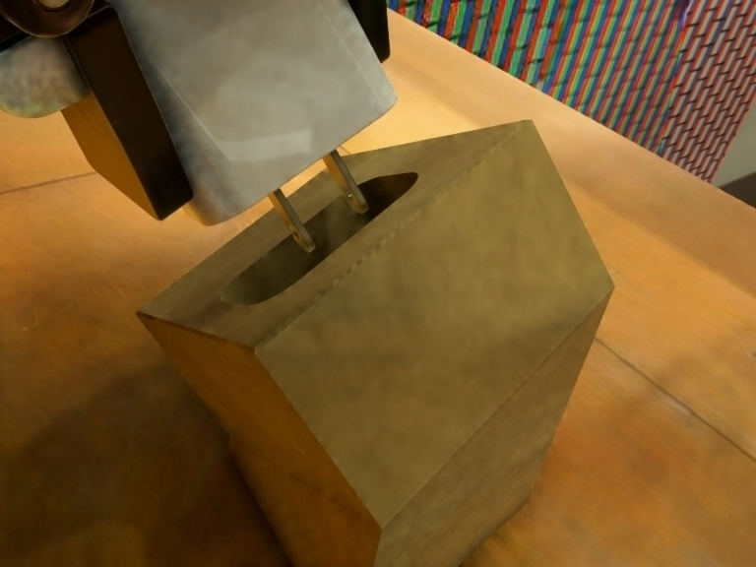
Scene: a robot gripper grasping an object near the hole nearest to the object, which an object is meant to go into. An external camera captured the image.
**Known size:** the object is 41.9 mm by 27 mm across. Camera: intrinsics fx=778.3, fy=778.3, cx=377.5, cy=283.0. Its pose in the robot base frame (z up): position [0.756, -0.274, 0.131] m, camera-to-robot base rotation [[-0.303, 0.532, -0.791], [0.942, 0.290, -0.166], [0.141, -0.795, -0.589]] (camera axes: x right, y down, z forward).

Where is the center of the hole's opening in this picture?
[318, 235]

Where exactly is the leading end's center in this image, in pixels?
[336, 230]

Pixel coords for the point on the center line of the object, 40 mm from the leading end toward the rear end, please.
[219, 37]

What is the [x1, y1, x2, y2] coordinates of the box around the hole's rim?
[220, 172, 417, 305]

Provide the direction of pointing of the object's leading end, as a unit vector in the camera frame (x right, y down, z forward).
[0.47, 0.79, 0.40]

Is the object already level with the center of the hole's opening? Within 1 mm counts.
Yes

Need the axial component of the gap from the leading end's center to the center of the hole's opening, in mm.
0 mm

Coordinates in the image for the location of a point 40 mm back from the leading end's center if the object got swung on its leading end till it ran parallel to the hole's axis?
[215, 39]

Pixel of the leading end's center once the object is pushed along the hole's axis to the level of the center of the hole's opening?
[337, 231]

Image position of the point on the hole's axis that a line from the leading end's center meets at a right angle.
[317, 233]

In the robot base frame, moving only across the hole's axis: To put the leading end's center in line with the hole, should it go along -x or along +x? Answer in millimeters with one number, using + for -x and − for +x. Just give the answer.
+2

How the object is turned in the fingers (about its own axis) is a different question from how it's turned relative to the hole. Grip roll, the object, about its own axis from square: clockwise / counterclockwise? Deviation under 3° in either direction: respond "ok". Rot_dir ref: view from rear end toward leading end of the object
Clockwise

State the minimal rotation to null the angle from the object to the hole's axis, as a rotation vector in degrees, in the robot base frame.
[3, -2, -1]

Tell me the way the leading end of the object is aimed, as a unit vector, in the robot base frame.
[-0.04, 0.61, -0.79]

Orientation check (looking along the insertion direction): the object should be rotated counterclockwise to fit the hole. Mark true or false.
True

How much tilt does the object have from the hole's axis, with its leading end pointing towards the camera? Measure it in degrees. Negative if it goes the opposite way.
-3

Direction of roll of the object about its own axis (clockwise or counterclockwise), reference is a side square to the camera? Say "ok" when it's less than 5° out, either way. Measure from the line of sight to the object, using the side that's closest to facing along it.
Counterclockwise

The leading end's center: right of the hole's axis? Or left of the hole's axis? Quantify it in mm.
Right, 3 mm

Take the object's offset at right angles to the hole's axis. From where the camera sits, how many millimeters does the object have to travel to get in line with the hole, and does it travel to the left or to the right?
3 mm, to the left

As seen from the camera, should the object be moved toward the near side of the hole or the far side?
far

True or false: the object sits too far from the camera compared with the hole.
False

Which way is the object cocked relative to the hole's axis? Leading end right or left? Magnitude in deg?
Left, 1°
